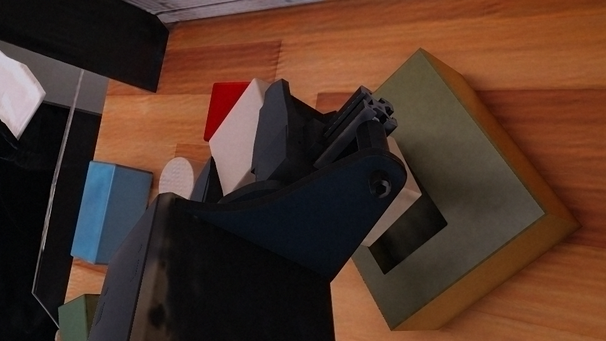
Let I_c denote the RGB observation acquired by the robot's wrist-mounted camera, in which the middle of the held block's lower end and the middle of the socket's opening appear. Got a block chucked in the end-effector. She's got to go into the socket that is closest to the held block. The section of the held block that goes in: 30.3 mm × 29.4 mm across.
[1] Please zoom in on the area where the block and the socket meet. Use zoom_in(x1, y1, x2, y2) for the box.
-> zoom_in(170, 21, 490, 341)
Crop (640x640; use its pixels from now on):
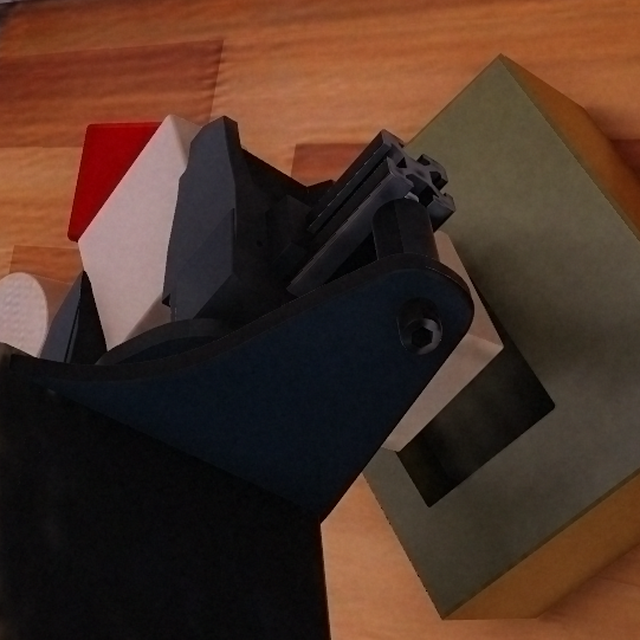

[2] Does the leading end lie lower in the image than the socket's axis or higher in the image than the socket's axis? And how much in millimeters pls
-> higher, 7.6 mm

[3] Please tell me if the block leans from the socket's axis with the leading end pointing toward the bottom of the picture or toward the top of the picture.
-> down

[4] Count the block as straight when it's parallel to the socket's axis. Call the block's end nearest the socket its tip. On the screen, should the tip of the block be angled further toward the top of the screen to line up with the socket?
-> Yes

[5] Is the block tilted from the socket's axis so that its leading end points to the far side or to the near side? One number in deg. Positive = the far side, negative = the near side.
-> -15.6

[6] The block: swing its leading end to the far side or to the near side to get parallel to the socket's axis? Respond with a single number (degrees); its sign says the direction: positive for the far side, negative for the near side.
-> +15.6

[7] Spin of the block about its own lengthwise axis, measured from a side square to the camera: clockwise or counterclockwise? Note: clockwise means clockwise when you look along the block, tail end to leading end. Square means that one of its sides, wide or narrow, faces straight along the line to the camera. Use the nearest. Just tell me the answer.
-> clockwise
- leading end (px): (423, 343)
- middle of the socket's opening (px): (447, 392)
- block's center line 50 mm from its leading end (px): (200, 266)
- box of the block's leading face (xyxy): [351, 233, 507, 455]
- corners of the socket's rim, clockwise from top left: (352, 378), (469, 275), (556, 406), (426, 510)
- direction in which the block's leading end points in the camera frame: [0.79, 0.27, 0.55]
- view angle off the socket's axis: 31.9 degrees
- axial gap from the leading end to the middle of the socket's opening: 10.1 mm
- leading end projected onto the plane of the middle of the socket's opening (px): (452, 351)
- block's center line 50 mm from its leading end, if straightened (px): (249, 293)
